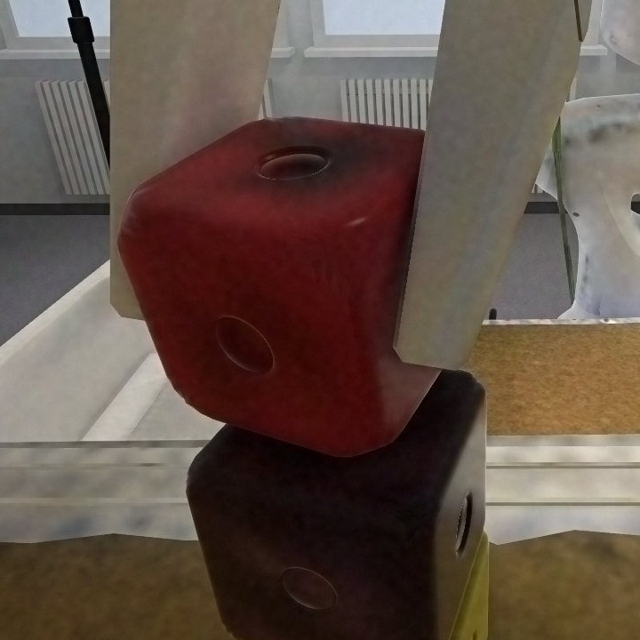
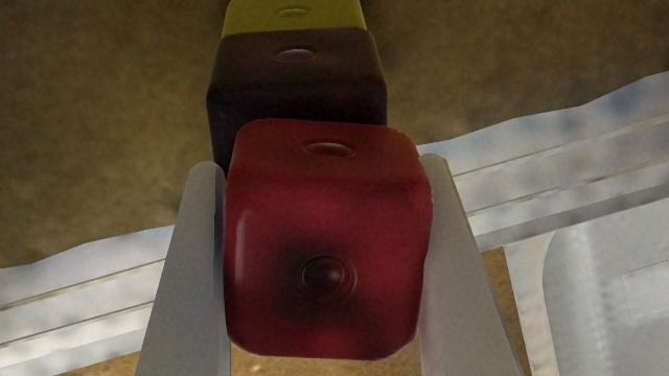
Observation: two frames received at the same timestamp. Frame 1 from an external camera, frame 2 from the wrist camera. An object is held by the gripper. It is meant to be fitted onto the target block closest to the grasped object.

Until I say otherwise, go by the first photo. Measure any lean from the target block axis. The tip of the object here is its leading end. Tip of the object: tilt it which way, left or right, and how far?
4.0° to the left
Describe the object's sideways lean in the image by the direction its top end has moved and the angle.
Left, 4.0°
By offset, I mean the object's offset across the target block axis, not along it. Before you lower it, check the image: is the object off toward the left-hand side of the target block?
Yes
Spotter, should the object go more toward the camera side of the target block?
Yes
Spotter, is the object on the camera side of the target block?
No
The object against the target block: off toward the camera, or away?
away
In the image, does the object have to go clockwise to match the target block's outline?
No.
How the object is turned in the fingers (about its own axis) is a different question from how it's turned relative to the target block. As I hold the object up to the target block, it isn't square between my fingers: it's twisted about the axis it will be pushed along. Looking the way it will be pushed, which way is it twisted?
Clockwise
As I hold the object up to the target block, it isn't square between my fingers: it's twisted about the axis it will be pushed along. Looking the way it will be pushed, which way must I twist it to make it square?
Counterclockwise
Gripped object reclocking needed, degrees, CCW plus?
+6.2°
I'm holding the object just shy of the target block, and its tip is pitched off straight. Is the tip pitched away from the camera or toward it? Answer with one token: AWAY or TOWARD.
AWAY
